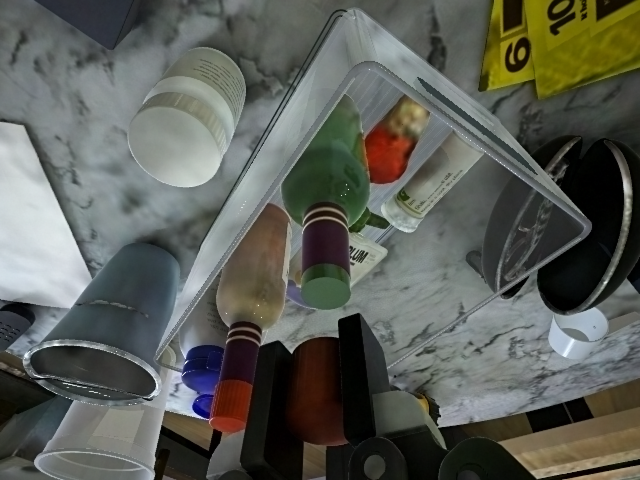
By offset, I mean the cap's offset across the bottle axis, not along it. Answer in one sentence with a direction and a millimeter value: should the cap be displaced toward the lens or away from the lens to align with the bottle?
It should be displaced 8 mm away from the lens.

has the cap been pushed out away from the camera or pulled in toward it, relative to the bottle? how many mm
pulled in toward the camera, 8 mm

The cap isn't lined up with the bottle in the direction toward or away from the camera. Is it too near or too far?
Too near

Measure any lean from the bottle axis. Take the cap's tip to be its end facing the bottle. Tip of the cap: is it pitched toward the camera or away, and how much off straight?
Away, 8°

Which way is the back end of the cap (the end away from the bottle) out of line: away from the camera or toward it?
Toward it

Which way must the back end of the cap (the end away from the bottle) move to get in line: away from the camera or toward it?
Away from the camera
